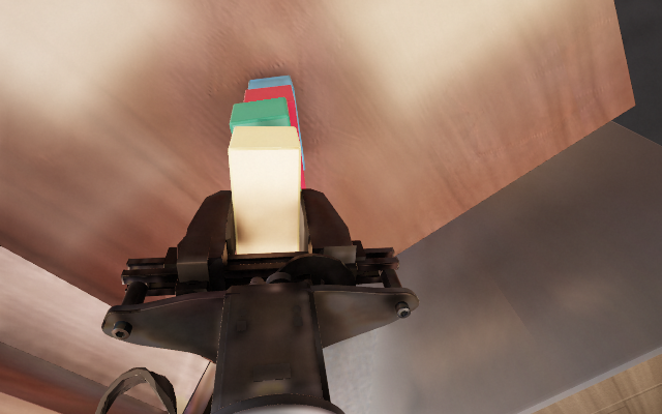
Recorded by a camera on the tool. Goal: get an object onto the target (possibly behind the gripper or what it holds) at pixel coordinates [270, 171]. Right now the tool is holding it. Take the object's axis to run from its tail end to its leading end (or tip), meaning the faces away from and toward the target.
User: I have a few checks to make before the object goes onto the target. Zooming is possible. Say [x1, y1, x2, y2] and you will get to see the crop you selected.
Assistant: [170, 60, 390, 280]
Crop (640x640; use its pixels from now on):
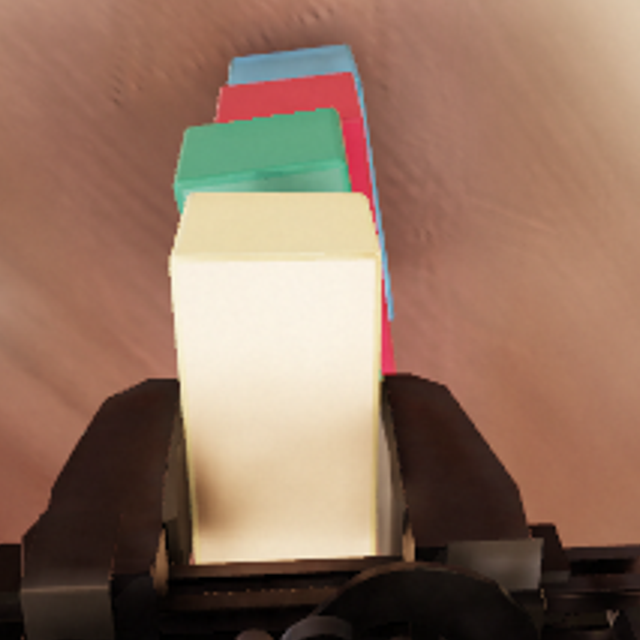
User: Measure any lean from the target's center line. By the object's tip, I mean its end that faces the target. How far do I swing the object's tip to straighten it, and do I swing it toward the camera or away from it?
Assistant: 6°, toward the camera
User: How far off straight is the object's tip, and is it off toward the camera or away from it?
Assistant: 6°, away from the camera
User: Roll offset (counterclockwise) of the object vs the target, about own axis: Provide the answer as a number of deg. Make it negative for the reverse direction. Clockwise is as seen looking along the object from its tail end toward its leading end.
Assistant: -9
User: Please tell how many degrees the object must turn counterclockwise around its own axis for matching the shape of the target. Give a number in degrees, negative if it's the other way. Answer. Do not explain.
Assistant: 9
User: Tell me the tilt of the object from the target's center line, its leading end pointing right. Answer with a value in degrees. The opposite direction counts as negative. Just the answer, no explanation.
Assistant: 0
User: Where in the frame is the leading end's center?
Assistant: (282, 365)
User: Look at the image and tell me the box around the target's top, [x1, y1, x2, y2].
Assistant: [169, 157, 393, 466]
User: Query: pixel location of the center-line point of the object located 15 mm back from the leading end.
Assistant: (284, 405)
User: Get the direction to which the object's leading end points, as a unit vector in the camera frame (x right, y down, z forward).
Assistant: [-0.16, -0.48, 0.86]
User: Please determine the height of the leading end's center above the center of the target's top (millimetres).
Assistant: 15.3
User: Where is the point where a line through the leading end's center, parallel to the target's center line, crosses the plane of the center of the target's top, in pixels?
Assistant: (282, 322)
